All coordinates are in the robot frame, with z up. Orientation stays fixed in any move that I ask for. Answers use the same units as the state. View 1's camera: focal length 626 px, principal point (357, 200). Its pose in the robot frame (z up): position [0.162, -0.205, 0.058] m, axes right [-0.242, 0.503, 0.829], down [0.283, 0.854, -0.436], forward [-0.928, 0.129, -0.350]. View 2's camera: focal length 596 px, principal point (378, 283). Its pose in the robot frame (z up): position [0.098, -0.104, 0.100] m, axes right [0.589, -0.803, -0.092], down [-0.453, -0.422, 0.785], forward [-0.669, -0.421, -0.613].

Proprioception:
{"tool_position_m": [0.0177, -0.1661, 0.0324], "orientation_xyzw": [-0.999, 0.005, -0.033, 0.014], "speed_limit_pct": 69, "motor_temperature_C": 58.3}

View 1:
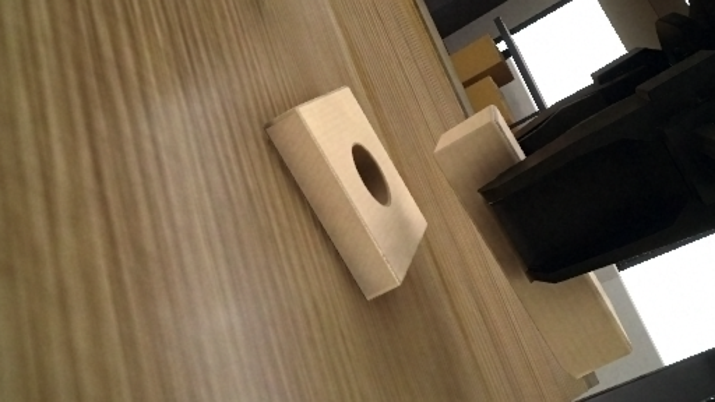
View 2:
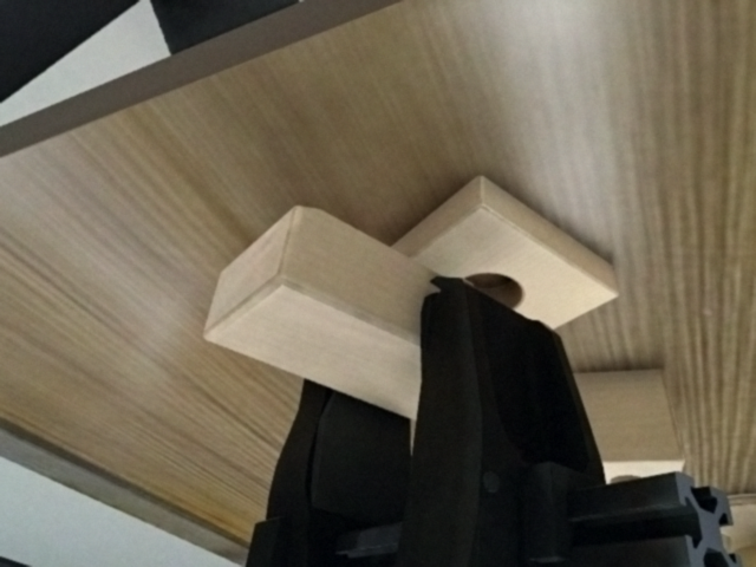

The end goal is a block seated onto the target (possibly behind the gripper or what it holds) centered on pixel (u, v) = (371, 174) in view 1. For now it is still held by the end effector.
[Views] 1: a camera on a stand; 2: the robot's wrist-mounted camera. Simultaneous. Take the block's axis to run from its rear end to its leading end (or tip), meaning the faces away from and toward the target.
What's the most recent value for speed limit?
69%
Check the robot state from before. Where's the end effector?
[0.0177, -0.1661, 0.0324]
